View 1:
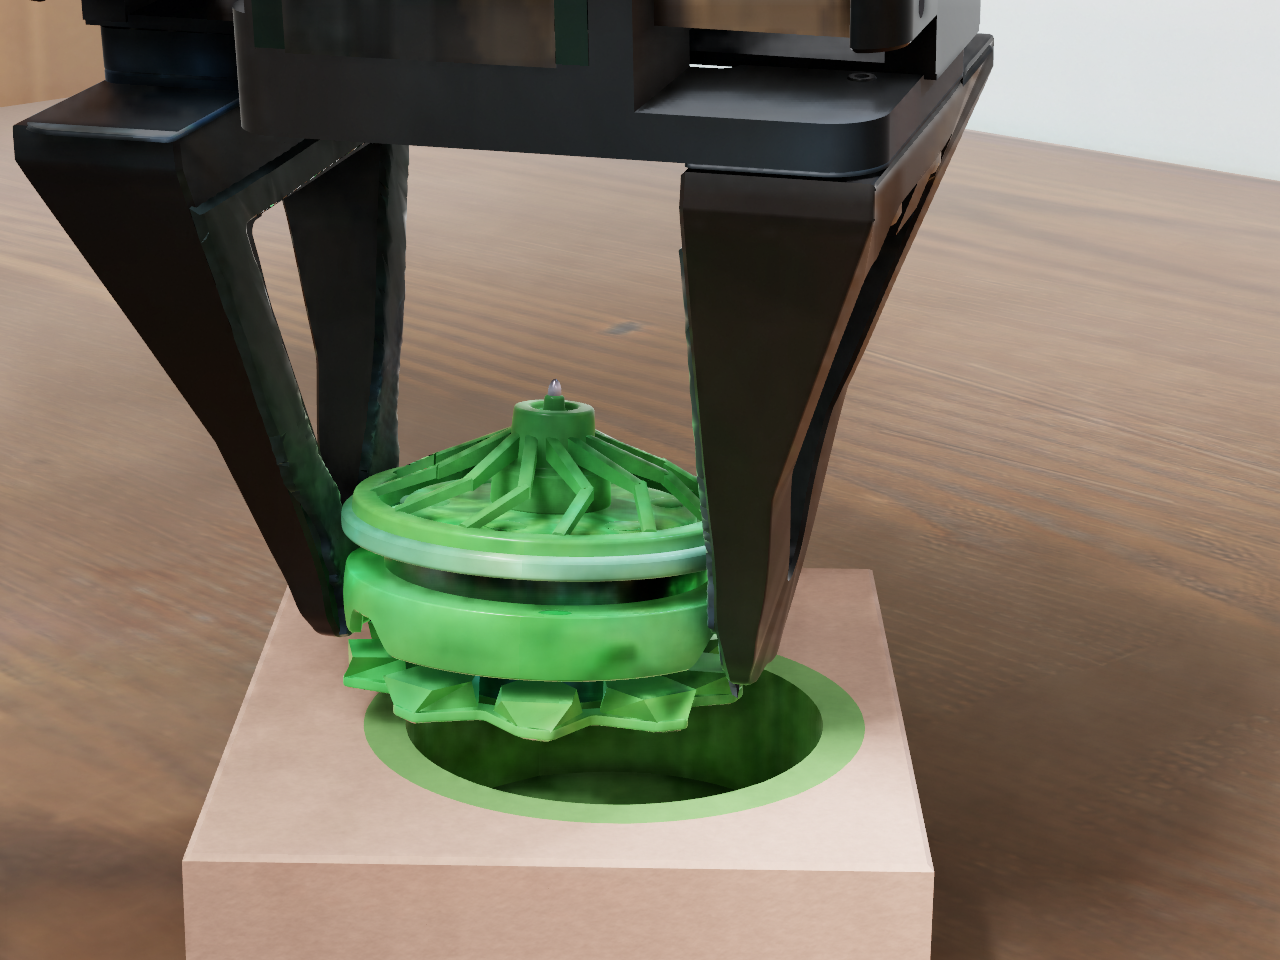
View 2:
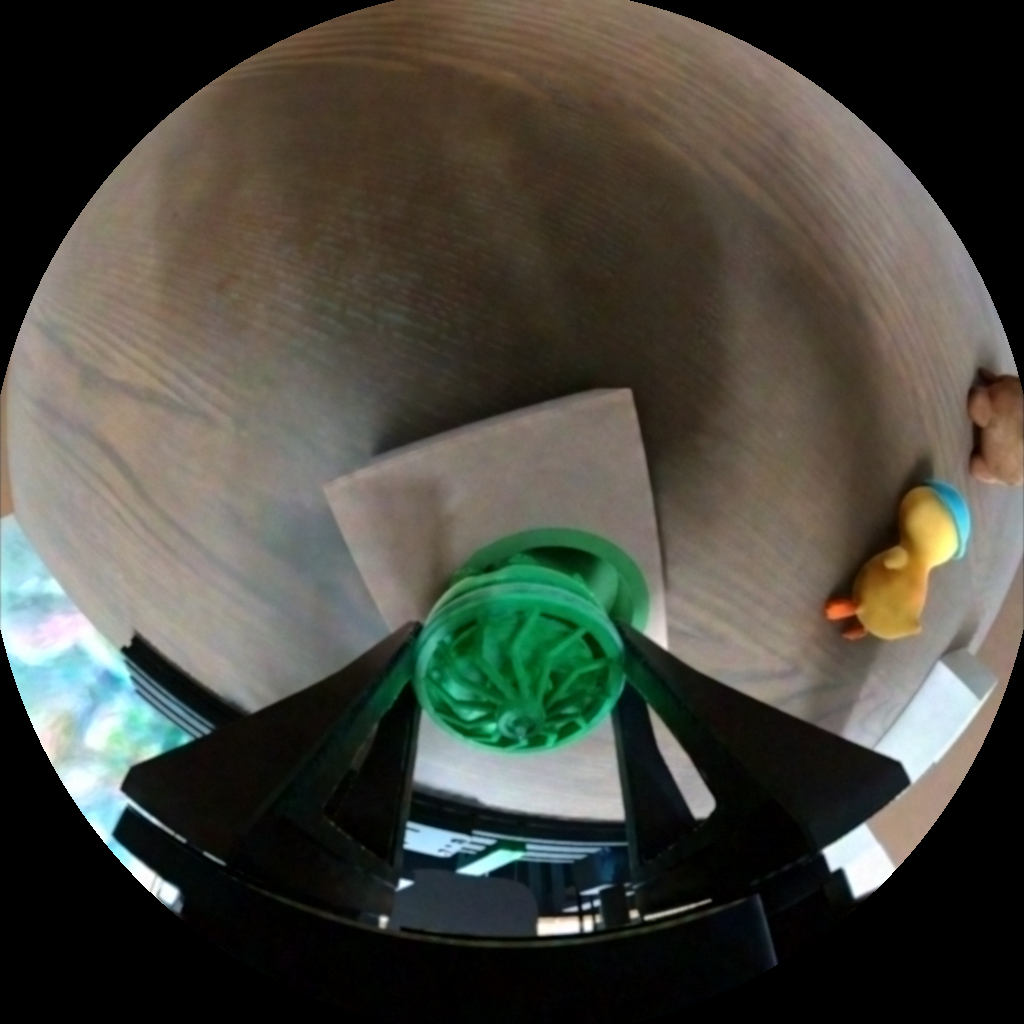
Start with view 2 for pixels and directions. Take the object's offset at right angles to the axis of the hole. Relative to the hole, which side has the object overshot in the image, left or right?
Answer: Left
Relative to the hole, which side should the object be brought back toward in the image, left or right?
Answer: Right
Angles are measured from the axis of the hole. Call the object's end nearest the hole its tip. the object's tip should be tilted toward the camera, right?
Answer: yes
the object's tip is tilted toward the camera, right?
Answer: no
